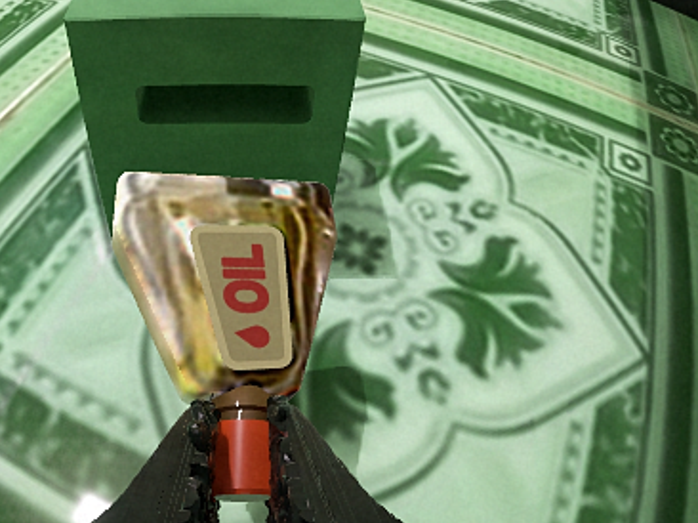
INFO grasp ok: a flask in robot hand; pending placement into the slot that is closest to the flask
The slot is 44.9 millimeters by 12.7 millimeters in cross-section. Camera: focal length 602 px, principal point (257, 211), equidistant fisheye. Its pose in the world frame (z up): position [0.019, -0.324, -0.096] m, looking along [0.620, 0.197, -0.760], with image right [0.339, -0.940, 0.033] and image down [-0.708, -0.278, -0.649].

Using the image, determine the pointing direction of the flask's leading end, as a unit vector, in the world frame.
[0.89, 0.44, 0.12]
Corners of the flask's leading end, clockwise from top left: (119, 167), (329, 179), (313, 207), (116, 198)

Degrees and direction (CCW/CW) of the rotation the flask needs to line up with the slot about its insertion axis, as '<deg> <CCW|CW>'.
11.3 CCW
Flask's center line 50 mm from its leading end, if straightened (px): (223, 429)

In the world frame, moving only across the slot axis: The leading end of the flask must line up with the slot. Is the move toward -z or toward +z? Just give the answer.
-z

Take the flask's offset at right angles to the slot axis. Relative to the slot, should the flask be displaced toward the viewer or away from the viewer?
Away from the viewer

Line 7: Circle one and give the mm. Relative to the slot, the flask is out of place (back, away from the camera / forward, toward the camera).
Forward, toward the camera, 7.9 mm
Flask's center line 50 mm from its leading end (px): (248, 438)
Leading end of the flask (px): (223, 188)

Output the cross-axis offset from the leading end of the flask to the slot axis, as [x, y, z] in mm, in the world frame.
[0.0, -0.1, -7.9]
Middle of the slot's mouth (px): (225, 104)
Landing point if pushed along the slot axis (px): (224, 79)

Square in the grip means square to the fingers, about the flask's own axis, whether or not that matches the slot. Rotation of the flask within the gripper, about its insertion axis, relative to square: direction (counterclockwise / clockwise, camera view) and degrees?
clockwise, 11.8°

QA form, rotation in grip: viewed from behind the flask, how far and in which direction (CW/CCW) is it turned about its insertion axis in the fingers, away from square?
11.8° CW

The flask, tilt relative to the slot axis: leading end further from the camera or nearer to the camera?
Nearer

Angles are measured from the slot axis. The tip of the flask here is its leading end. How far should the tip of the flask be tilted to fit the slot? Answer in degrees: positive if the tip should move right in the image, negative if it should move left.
+4.7°

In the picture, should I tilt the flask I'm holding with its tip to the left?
No
